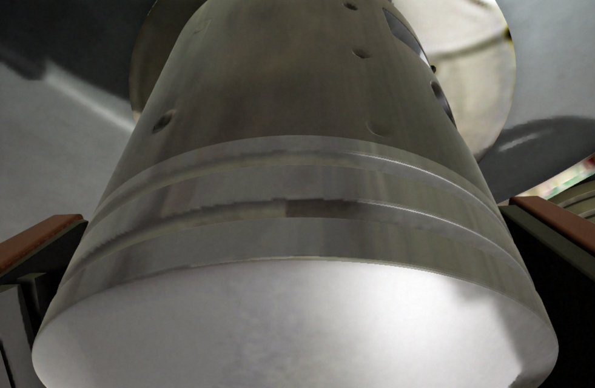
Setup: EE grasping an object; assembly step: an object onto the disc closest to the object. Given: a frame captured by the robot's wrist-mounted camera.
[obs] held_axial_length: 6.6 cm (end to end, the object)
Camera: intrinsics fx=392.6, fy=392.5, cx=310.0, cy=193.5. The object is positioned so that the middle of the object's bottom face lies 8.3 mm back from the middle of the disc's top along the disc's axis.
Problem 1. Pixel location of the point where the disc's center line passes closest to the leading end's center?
x=323, y=154

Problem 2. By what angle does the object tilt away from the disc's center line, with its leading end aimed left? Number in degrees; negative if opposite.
0

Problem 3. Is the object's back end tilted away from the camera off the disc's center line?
no

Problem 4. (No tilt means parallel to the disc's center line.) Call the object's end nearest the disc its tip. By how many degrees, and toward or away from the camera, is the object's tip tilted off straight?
5 degrees, away from the camera.

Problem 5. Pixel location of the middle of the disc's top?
x=321, y=132

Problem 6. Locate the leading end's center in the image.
x=299, y=108

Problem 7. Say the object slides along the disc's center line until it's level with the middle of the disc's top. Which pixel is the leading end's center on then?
x=299, y=86

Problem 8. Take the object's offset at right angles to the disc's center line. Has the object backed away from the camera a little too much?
No

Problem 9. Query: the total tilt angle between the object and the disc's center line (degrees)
5°
